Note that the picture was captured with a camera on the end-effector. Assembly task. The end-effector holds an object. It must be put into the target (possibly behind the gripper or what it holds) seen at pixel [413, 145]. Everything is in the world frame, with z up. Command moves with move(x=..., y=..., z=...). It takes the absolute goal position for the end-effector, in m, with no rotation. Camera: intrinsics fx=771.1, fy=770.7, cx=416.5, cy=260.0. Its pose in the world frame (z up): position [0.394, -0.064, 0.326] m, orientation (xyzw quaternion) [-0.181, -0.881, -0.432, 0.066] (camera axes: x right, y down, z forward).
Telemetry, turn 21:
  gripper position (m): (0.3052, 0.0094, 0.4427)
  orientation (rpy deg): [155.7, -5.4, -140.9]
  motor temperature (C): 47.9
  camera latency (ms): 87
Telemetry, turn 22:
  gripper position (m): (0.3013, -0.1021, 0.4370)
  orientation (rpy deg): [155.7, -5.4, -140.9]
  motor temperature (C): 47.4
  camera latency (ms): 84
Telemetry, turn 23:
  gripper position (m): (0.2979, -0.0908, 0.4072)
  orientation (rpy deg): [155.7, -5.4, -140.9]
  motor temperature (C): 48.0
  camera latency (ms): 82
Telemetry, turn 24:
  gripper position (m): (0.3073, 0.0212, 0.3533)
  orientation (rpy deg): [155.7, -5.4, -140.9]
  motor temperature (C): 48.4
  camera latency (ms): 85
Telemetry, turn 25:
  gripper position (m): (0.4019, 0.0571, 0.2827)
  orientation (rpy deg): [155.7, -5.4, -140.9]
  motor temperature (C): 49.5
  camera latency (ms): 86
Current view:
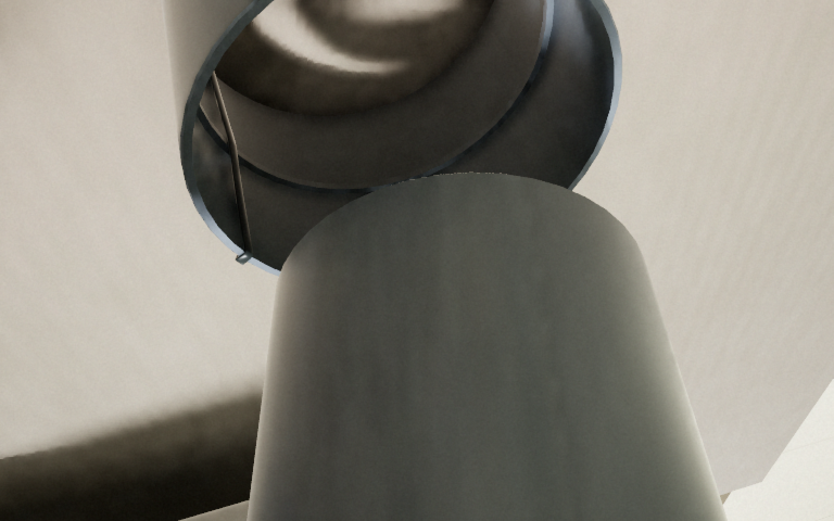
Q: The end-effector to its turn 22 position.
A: move(x=0.3013, y=-0.1021, z=0.4370)
